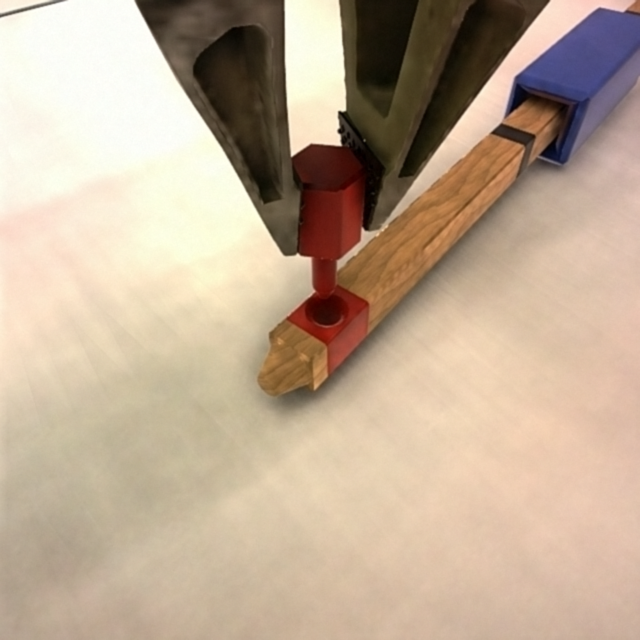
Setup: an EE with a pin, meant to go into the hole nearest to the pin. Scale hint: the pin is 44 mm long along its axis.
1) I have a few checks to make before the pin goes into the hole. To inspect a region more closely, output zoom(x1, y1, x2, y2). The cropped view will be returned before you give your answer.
zoom(260, 210, 410, 360)
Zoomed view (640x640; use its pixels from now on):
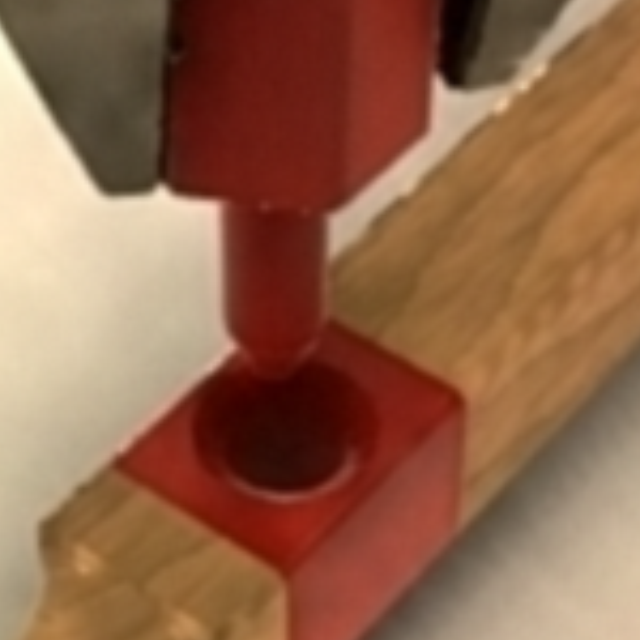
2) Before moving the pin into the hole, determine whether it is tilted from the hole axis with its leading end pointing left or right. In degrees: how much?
left, 1°
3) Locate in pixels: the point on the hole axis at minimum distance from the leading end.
[285, 400]
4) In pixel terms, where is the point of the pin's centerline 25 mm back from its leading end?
[274, 81]
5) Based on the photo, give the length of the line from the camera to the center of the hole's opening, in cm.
15.1 cm
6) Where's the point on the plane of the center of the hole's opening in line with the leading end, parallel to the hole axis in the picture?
[274, 392]
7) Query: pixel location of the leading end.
[274, 365]
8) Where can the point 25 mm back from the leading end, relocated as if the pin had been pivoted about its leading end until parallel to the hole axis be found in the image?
[267, 77]
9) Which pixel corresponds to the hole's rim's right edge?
[371, 425]
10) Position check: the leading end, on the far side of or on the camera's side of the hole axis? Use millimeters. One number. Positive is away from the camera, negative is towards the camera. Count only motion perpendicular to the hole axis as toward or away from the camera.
3.2
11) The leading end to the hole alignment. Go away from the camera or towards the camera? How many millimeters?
towards, 3.2 mm
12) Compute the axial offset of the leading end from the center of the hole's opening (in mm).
2.7 mm
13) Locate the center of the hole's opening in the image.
[285, 426]
